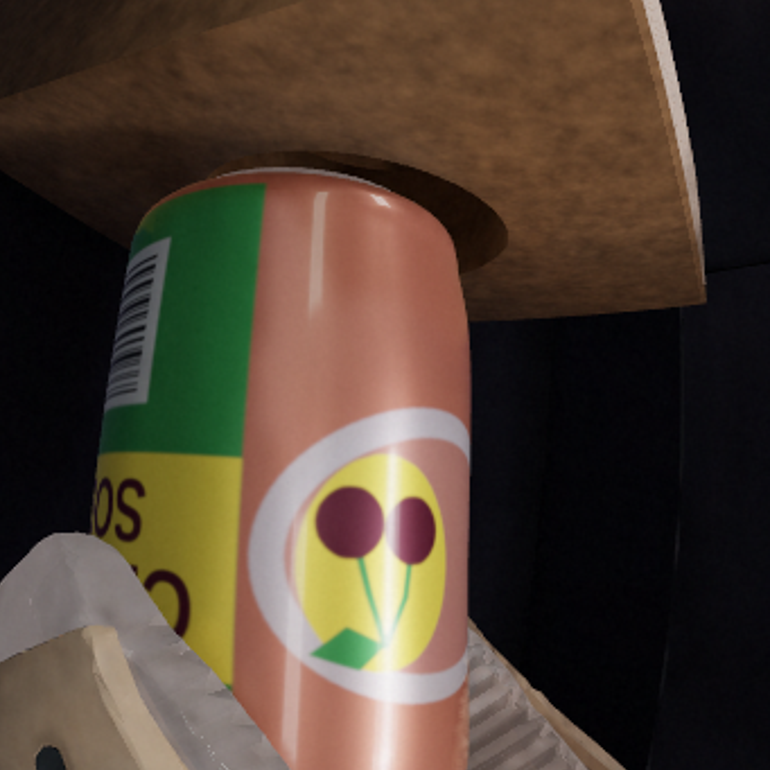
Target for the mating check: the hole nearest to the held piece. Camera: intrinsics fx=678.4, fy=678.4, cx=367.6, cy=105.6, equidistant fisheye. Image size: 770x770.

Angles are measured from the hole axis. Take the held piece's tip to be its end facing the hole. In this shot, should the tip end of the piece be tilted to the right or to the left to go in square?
It should be tilted to the right.

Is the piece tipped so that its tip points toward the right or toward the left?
Its tip points toward the left.

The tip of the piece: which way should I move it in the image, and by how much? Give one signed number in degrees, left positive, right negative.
-7°

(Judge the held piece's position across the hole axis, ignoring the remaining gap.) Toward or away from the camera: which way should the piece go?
Away from the camera

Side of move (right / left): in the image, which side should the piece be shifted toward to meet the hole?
Right

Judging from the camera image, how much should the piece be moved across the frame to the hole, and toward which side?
11.5 mm toward the right

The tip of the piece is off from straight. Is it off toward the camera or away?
away

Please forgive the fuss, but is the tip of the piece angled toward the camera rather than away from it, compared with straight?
No

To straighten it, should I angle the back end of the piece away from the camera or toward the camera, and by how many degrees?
Away from the camera, 5 degrees
